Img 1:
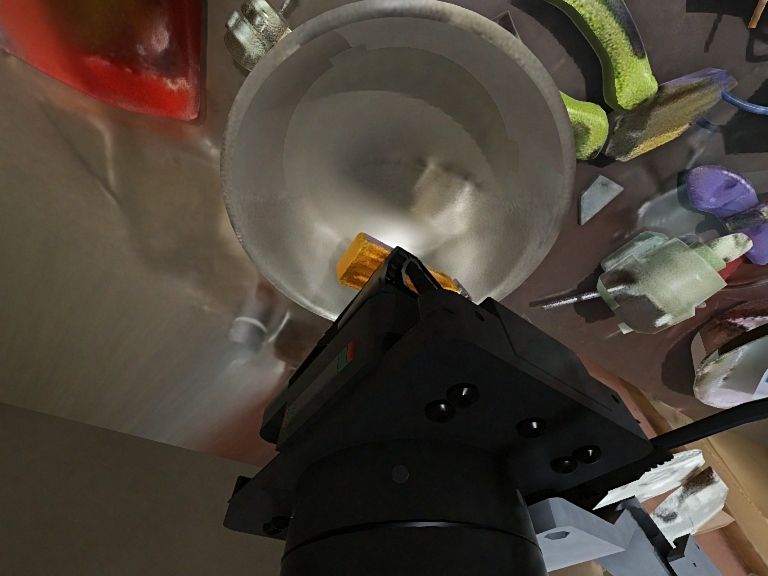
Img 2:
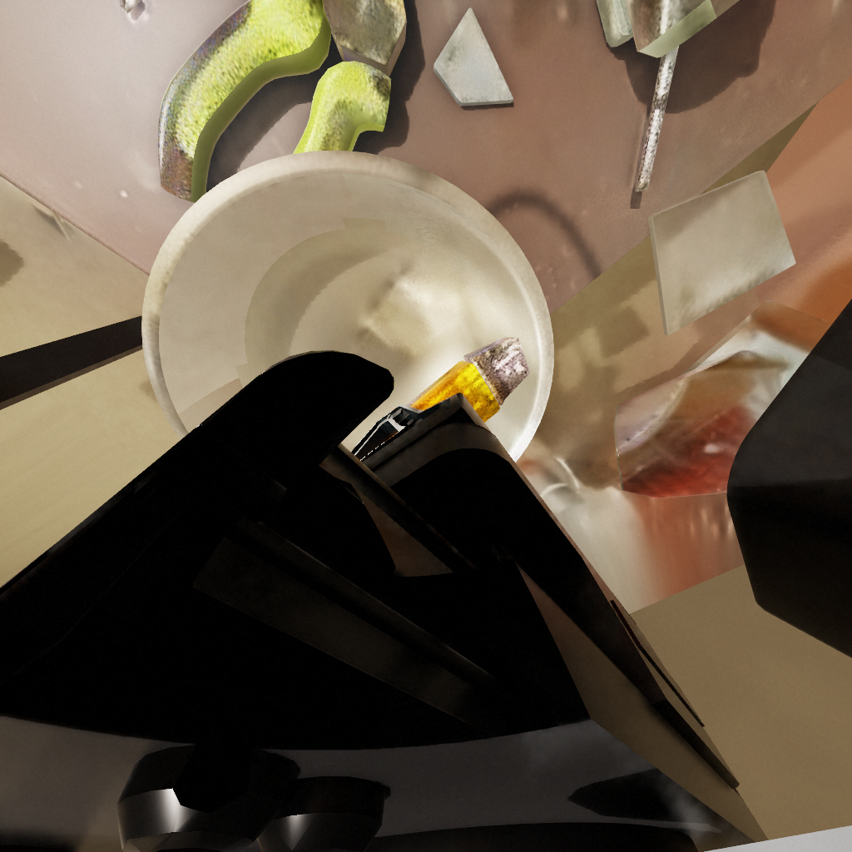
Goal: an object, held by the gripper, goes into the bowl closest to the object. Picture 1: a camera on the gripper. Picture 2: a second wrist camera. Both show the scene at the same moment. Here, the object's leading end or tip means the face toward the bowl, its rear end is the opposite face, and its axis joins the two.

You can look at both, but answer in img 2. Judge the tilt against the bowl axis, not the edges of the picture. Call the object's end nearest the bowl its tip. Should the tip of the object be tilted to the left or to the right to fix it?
The tip should be tilted to the right.
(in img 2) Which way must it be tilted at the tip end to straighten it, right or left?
right
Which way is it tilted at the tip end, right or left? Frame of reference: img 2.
left
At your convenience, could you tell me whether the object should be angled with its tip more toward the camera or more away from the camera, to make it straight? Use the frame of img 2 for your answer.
Toward
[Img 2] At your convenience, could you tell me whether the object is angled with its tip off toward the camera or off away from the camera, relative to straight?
Away
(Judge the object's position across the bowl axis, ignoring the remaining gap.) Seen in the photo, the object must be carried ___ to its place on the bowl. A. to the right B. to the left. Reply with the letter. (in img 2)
B
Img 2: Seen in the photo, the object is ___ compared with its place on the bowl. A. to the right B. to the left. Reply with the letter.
A
